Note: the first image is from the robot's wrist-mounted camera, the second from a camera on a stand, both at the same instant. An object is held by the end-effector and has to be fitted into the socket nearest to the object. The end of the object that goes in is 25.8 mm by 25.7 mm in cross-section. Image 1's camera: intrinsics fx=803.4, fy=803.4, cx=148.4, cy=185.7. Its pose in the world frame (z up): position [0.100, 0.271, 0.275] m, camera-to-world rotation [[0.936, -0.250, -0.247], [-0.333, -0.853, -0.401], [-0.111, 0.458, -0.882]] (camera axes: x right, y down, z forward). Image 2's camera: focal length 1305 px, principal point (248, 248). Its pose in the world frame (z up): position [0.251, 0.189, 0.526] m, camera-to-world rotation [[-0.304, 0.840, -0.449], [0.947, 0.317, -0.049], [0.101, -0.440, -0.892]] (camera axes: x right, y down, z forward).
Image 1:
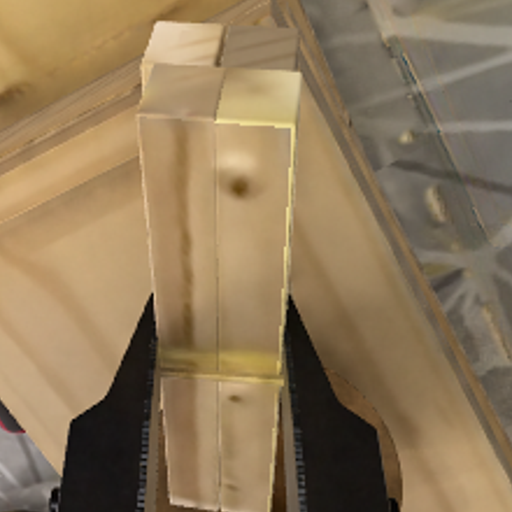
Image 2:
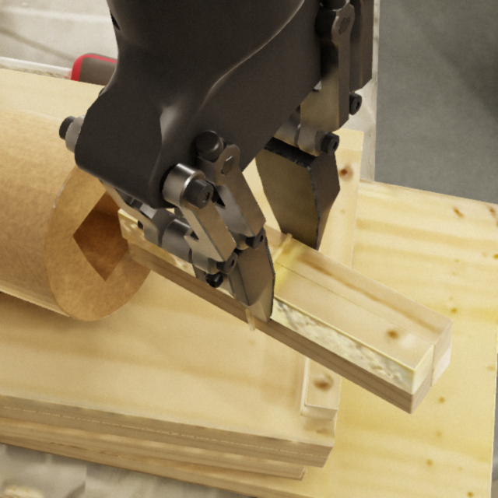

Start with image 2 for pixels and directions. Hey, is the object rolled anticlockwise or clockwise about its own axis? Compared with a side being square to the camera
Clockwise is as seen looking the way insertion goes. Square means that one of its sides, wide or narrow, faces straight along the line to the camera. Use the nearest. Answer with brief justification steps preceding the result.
Across its leading end, its midline runs from (120, 236) to (167, 188)
Square to the camera, that would run from (126, 245) to (162, 179)
So it's rolled about 31° clockwise
So: Clockwise
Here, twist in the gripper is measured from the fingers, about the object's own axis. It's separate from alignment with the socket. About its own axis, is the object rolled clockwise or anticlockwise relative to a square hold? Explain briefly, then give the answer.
Across its leading end, its midline runs from (120, 236) to (167, 188)
Square in the fingers, that would run from (121, 239) to (167, 185)
So it's rolled about 8° clockwise
So: Clockwise
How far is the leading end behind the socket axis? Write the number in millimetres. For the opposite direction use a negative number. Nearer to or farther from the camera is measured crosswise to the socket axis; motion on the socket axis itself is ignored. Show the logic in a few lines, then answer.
Image 2: leading end at (144, 212), socket at (110, 230)
Image 1: leading end at (221, 461), socket at (267, 471)
Let g be the gap along the axis, d the offset away from image 2's camera, and s the offset downward in image 2
s ≈ -9.6 mm
In image 2 it looks 9.2 mm out along the axis: 0.8 g + 0.6 d + 0.01 s = 9.2
In image 1 it looks 3.1 mm out along the axis: 0.31 g + 0.87 d + 0.39 s = 3.1
Solving: g = 7.8 mm, d = 5.1 mm
So: 5.1
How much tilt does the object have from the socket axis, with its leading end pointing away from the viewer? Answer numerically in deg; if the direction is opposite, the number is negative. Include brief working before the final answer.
If it were straight, the object would be seen about 54° from end-on
It's seen about 62° from end-on
Its tail end leans 62 - 54 = 8° away from the viewer, so its leading end points toward the viewer
So: -8
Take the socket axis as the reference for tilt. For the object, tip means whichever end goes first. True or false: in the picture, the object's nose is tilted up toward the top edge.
True
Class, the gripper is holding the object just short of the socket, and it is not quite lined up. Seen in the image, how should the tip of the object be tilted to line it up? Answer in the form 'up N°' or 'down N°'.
down 10°
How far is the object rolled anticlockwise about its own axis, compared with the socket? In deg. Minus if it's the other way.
-7
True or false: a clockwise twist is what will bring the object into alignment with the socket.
False
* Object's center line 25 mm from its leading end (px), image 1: (221, 403)
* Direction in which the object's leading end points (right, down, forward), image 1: [0.06, 0.75, 0.66]
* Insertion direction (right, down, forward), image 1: [0.16, 0.60, 0.78]
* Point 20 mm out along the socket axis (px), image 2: (156, 245)
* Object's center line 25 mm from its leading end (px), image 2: (203, 243)
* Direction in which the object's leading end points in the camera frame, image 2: [-0.81, -0.43, 0.40]
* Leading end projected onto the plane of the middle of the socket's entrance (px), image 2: (127, 206)
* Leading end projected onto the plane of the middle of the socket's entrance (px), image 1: (223, 471)
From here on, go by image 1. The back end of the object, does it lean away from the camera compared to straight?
Yes
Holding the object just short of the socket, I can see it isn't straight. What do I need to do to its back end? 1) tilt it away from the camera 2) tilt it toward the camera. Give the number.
2
